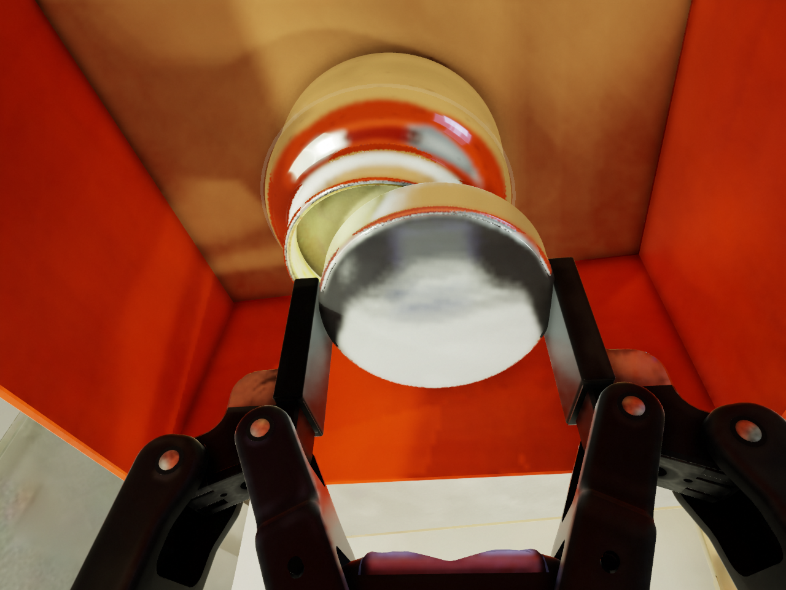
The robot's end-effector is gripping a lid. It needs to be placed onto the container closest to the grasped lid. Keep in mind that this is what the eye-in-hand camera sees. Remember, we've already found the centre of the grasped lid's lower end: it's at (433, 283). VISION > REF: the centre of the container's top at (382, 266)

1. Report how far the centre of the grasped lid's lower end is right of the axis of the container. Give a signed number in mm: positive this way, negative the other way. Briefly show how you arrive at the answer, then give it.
Leading end at (433, 283), container at (382, 266)
Gap along the axis ≈ 4.3 mm
Pushed straight on, it lands at (433, 273)
Its miss has a component of 51.3 px right
Scale that way ≈ 3.39 px/mm
Offset = 51.3 / 3.39 = 15.1 mm
So: +15.1
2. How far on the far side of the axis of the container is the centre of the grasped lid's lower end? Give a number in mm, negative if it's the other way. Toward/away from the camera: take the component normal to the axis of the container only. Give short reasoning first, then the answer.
Leading end at (433, 283), container at (382, 266)
Gap along the axis ≈ 4.3 mm
Pushed straight on, it lands at (433, 273)
Its miss has a component of 5.2 px away from the camera
Scale that way ≈ 2.51 px/mm
Offset = 5.2 / 2.51 = 2.1 mm
So: +2.1
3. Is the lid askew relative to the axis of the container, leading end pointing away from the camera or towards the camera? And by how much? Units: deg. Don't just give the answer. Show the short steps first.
If it were straight, the lid would be seen about 44° from end-on
It's seen about 38° from end-on
Its back end leans 44 - 38 = 6° towards the camera, so its leading end points away from the camera
So: away, 6°
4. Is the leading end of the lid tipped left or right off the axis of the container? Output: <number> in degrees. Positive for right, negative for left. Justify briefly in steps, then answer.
Leading end at (433, 283)
10 mm back along its center line: (435, 305)
If it were straight, that would be at (434, 308)
The difference has a component of 0.1 px right
At about 3.66 px/mm, that's 0.1 / 3.66 = 0.0 mm
Its back end leans asin(0.0 / 10) = 0° that way
So: 0
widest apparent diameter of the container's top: 201 px
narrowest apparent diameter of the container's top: 151 px
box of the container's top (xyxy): [282, 178, 483, 330]
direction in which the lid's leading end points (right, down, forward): [0.04, -0.63, 0.78]
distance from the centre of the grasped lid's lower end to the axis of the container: 15.3 mm
